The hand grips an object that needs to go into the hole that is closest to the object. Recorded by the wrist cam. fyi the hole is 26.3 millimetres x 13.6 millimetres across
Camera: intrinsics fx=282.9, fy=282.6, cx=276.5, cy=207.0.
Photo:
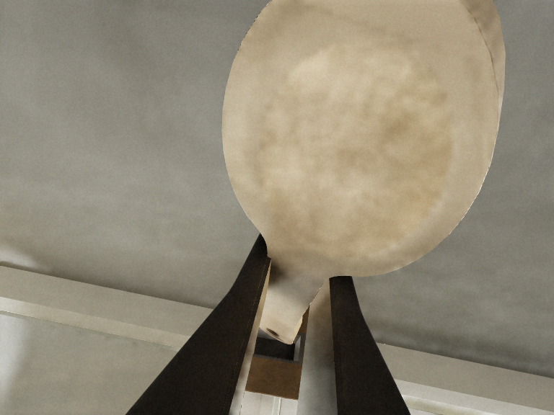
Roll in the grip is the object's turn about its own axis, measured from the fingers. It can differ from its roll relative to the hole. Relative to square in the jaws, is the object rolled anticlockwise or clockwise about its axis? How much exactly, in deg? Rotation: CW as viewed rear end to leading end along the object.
clockwise, 20°
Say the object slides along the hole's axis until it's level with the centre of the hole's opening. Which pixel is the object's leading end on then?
(273, 336)
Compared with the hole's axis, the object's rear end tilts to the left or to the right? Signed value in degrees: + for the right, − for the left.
1
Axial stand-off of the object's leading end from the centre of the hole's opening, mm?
Unclear when looking along the axis: about 8 to 27 mm. A look from the side would settle it.
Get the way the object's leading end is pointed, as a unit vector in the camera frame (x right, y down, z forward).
[-0.07, 0.56, 0.83]
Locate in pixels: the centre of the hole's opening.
(276, 344)
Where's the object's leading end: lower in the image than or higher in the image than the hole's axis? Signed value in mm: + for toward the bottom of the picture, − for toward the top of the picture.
-4
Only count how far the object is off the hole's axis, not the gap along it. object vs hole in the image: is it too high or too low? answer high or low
high
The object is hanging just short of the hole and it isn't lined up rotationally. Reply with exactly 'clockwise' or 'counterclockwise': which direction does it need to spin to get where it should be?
counterclockwise
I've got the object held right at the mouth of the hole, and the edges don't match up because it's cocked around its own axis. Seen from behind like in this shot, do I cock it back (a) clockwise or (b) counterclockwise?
b
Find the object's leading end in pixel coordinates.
(275, 329)
